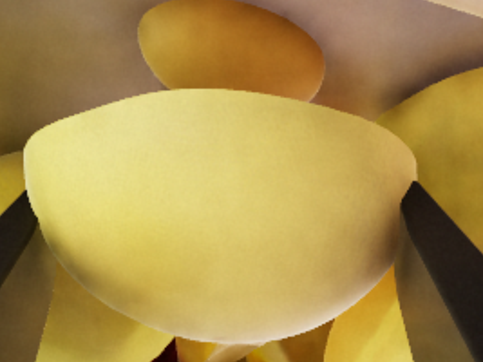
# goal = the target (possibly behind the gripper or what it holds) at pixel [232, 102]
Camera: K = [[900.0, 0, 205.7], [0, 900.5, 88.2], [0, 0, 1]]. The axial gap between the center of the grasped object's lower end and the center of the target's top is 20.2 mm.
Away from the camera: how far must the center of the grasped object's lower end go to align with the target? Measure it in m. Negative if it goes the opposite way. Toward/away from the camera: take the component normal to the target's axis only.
0.0081
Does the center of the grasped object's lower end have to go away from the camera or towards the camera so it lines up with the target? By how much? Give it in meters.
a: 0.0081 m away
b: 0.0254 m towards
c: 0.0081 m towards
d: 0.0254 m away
a
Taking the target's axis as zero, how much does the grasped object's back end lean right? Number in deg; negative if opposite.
0.9
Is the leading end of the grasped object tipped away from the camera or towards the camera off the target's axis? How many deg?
8.9 degrees towards
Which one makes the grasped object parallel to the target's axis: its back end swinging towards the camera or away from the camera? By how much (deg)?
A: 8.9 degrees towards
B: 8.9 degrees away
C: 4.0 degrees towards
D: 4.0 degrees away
A
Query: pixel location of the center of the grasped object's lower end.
[224, 170]
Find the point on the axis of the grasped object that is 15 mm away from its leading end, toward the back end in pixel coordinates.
[226, 253]
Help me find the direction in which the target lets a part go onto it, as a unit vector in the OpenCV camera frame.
[0.01, -0.81, 0.59]
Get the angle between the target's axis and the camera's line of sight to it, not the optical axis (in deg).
55.1
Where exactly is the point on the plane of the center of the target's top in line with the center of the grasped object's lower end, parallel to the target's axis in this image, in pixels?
[223, 77]
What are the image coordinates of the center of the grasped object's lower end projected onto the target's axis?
[233, 192]
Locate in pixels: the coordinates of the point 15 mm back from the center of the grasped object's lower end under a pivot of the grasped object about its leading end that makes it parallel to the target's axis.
[224, 248]
